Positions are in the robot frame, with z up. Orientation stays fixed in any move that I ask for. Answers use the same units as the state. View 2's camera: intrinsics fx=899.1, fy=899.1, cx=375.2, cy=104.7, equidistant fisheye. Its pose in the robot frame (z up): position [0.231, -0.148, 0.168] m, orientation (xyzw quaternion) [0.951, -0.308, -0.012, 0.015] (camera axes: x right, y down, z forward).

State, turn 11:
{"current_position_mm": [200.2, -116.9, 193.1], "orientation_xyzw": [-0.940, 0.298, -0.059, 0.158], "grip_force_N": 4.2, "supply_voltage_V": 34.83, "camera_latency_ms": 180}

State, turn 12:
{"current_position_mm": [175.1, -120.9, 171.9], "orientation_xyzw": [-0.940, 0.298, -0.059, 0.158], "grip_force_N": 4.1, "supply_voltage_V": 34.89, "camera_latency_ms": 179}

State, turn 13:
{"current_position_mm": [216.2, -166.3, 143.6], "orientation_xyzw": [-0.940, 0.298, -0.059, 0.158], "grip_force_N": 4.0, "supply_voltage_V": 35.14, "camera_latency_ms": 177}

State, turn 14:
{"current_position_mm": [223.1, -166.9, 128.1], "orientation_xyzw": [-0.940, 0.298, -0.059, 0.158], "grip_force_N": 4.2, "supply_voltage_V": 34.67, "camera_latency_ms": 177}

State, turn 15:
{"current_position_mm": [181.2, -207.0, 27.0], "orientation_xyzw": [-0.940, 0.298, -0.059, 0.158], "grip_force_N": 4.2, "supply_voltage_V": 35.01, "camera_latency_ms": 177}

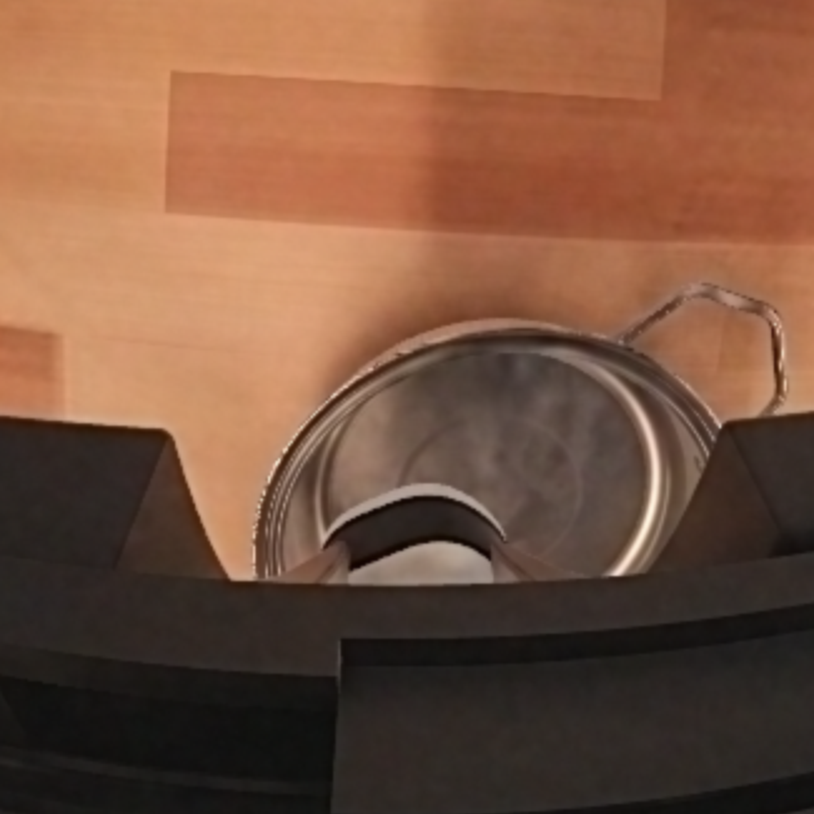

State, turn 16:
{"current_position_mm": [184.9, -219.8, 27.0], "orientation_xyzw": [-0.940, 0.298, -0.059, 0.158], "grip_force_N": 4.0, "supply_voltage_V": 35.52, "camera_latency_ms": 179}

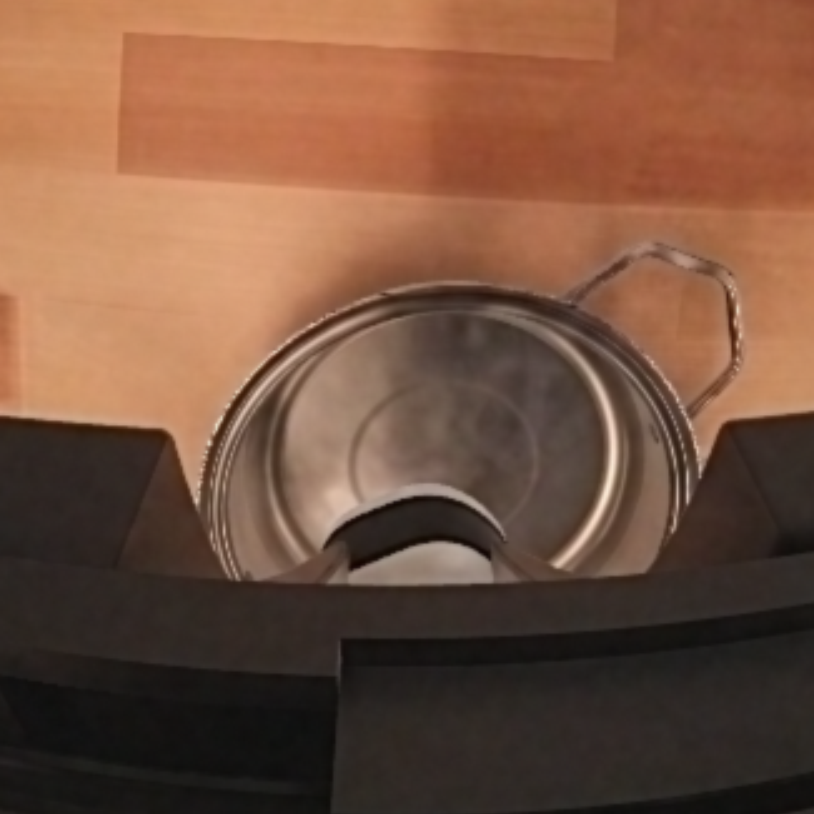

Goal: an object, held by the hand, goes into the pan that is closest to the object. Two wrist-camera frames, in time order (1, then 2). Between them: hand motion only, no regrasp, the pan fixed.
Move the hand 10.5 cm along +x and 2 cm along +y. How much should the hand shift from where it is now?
[105.0, 20.0, 0.0]

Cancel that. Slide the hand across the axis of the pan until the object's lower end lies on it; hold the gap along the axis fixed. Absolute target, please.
[194.3, -219.6, 27.0]

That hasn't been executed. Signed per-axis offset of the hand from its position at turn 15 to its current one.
[3.7, -12.8, 0.0]

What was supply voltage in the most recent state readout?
35.52 V
